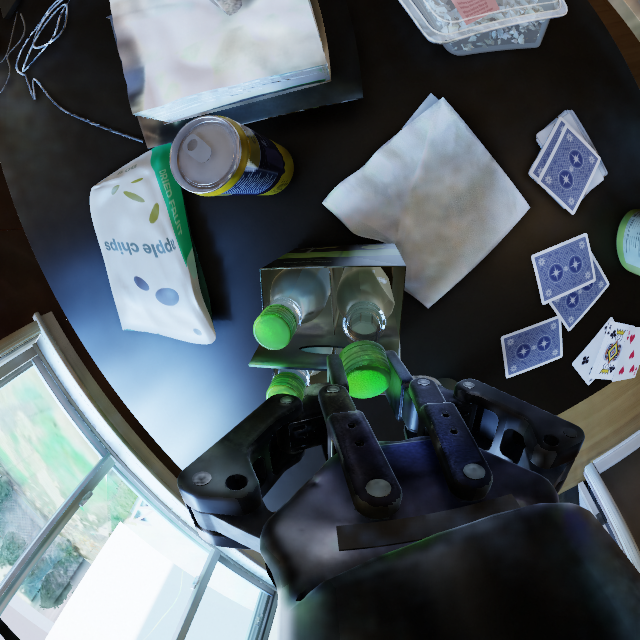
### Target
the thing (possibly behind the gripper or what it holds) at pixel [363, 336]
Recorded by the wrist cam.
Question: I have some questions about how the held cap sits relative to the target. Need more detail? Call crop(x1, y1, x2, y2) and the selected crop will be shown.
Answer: crop(320, 300, 430, 410)
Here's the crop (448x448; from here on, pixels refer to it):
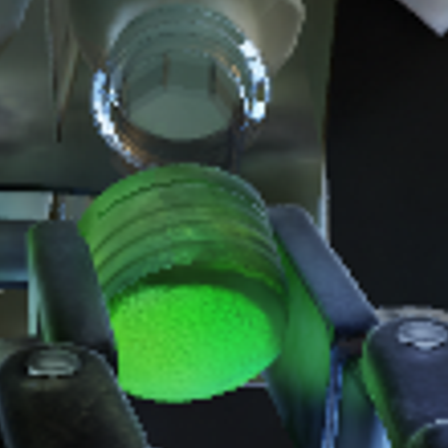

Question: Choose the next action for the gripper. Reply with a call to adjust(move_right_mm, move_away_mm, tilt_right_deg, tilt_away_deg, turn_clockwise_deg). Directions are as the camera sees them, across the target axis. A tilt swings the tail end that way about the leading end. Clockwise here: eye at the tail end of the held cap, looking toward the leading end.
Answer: adjust(0.3, -0.5, -12, -15, 0)
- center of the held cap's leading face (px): [170, 238]
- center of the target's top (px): [177, 147]
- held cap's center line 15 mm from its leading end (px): [189, 323]
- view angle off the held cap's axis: 45°
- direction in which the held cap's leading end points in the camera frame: [-0.06, -0.60, 0.80]
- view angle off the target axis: 25°
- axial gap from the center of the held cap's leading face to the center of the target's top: 26.9 mm
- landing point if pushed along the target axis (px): [175, 151]
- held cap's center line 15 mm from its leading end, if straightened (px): [166, 298]
